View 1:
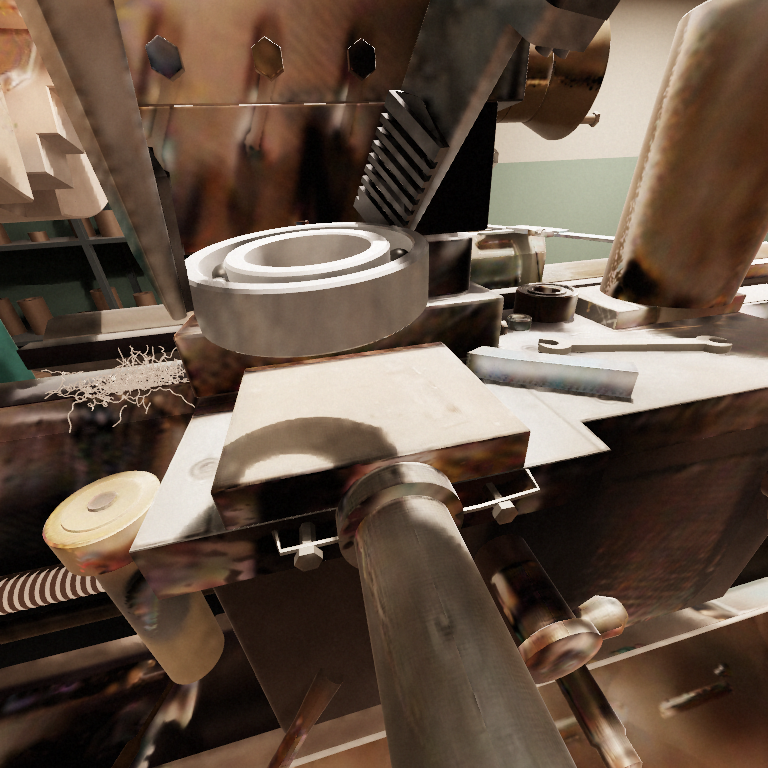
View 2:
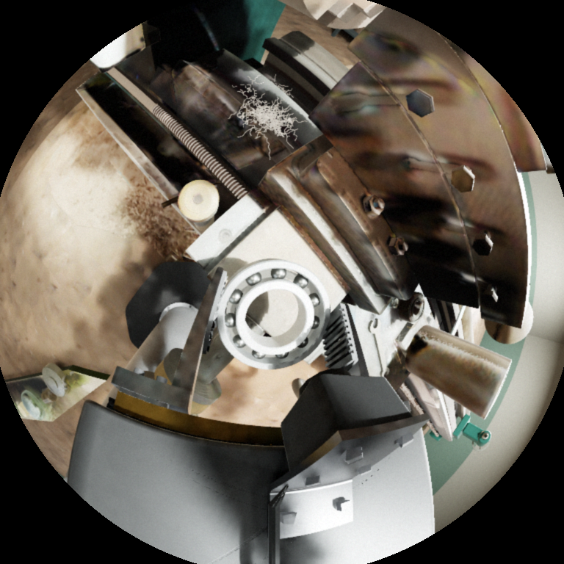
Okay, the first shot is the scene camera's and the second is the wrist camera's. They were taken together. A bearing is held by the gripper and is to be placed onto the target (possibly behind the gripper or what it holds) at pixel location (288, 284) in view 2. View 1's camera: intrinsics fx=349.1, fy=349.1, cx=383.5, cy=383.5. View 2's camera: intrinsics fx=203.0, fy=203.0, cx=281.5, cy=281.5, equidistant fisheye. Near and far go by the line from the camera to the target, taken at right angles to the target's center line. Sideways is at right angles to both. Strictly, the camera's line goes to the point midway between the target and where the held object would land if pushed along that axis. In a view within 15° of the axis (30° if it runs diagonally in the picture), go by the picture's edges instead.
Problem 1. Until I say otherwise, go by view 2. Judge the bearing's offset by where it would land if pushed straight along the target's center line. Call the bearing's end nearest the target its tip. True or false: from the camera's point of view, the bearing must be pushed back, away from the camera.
True

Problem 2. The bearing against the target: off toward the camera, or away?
toward the camera
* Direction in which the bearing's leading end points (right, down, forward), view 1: [0.06, 0.81, 0.58]

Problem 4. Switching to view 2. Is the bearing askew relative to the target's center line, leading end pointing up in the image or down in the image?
Up

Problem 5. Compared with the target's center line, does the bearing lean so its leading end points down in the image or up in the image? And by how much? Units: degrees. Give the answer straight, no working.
5° up
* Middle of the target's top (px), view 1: [361, 393]
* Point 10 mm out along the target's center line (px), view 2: [292, 285]

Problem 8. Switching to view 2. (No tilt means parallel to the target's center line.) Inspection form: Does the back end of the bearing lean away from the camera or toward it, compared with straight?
The back end leans 3° toward the camera.

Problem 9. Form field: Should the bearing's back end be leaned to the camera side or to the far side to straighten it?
The back end should be leaned 3° to the far side.
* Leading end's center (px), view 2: [271, 311]
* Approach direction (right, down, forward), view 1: [0.05, 0.87, 0.48]
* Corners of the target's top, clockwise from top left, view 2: [205, 276], [281, 203], [351, 289], [293, 355]
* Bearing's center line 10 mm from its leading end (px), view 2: [274, 316]
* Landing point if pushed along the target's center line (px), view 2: [255, 296]
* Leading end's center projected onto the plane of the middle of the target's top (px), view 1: [337, 436]
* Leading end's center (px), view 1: [317, 302]
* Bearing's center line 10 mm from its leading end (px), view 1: [312, 270]
